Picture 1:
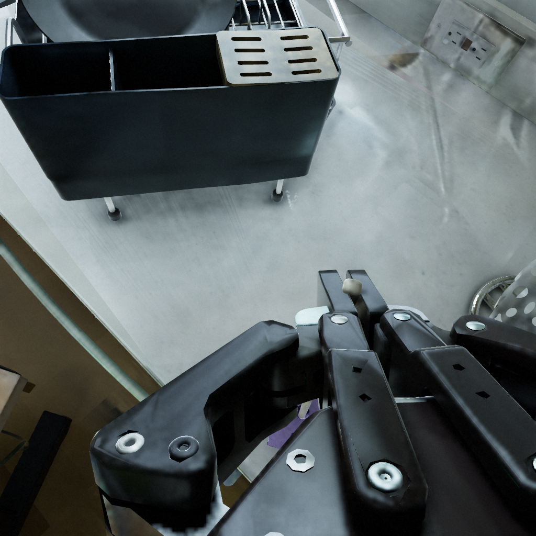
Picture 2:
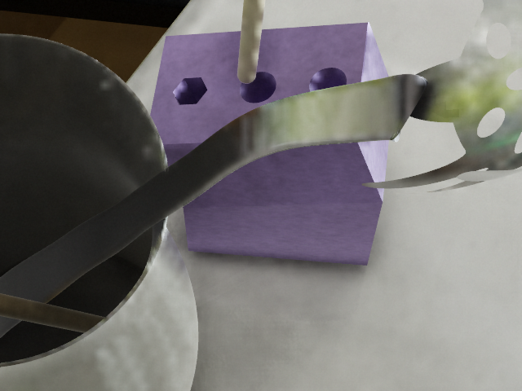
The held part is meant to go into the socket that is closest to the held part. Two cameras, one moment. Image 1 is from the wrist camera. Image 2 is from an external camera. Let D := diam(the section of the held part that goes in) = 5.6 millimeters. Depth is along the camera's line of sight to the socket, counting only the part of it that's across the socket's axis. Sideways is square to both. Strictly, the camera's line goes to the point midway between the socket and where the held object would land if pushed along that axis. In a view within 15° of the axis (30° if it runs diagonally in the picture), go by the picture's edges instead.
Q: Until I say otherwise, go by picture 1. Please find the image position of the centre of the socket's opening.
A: x=302, y=412
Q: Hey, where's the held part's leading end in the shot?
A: x=301, y=415
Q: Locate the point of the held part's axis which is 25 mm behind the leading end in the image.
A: x=304, y=408
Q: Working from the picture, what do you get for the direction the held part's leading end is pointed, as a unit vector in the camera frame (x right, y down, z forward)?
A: [-0.01, 0.50, 0.87]
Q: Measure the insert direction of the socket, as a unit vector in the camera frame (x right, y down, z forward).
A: [0.13, 0.19, 0.97]
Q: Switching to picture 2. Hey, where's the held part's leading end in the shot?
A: x=246, y=77
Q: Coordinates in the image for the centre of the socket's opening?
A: x=257, y=87
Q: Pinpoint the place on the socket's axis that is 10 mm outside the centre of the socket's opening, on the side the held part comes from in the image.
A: x=248, y=67
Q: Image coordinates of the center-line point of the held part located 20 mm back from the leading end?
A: x=250, y=39
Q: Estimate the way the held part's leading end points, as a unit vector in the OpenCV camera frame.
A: [-0.06, 0.45, 0.89]
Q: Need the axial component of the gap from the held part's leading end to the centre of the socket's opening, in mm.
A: 5.2
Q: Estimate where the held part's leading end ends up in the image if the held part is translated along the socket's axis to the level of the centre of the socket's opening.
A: x=251, y=87
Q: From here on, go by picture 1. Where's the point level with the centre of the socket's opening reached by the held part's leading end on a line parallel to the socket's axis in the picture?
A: x=301, y=414
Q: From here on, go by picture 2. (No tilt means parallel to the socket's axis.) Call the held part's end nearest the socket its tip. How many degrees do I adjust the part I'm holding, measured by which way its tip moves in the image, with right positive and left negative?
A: 16.4°
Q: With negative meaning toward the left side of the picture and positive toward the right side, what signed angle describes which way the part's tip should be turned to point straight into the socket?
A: +16.4°
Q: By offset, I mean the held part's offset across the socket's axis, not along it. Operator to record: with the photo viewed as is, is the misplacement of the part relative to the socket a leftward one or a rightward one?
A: Leftward
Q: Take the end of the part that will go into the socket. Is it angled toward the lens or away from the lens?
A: Away from the lens
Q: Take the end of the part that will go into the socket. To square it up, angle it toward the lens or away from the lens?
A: Toward the lens
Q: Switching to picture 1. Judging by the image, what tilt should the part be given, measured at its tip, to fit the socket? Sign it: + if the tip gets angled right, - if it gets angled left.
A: 7.5°
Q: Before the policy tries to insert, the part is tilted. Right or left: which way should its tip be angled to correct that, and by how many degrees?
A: Right, 7.5 degrees
